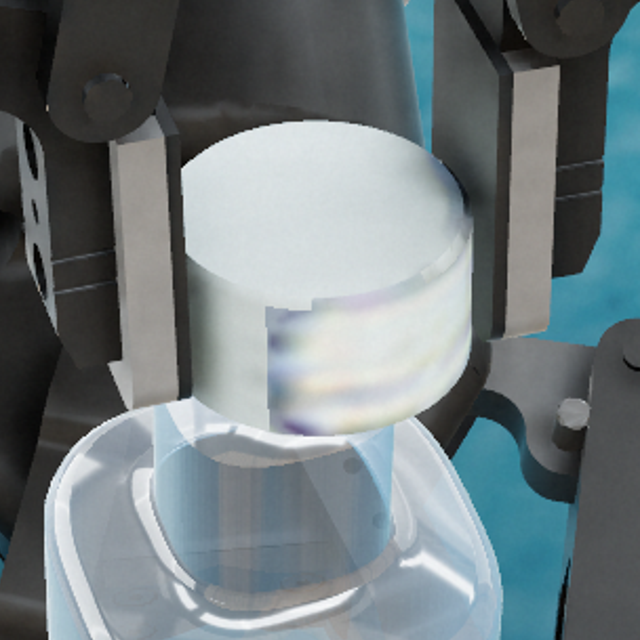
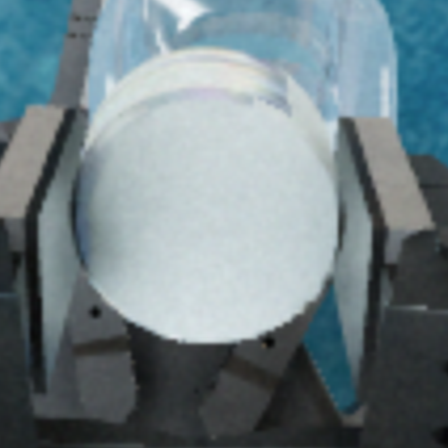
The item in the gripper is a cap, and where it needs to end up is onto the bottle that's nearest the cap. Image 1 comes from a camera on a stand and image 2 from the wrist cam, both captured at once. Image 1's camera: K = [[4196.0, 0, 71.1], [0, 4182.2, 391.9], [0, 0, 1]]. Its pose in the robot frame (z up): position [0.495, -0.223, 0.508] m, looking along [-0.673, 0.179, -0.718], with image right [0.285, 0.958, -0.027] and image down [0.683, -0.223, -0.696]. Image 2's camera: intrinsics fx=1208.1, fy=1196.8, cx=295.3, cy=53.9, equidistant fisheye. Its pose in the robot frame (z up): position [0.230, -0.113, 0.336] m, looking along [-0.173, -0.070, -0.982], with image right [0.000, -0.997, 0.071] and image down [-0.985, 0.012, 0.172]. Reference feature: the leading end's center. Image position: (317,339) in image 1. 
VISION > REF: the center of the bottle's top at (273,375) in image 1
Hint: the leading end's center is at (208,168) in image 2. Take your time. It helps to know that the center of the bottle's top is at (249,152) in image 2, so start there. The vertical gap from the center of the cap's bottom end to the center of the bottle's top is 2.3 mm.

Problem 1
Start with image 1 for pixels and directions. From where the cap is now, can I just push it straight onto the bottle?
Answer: Not yet. Tilt the cap's back end 2.0° to the right and 7.3° toward the viewer, pivoting on its leading end. Shift the cap 4.8 mm to the left and 3.4 mm toward the viewer. Then push it straight on.
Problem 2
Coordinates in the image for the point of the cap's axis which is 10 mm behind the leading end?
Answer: (315,267)
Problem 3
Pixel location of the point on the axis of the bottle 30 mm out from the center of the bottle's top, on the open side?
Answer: (275,176)
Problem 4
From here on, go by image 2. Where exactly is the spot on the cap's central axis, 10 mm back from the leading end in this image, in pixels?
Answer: (208,199)
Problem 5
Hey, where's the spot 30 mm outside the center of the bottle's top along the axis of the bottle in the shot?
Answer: (258,218)
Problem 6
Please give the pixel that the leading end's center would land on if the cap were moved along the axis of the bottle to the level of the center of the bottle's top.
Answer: (208,164)
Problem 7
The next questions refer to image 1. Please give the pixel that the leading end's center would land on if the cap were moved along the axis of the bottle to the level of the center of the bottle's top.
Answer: (316,353)
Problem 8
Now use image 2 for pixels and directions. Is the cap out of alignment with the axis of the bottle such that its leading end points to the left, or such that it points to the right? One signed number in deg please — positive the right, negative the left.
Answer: 0.5
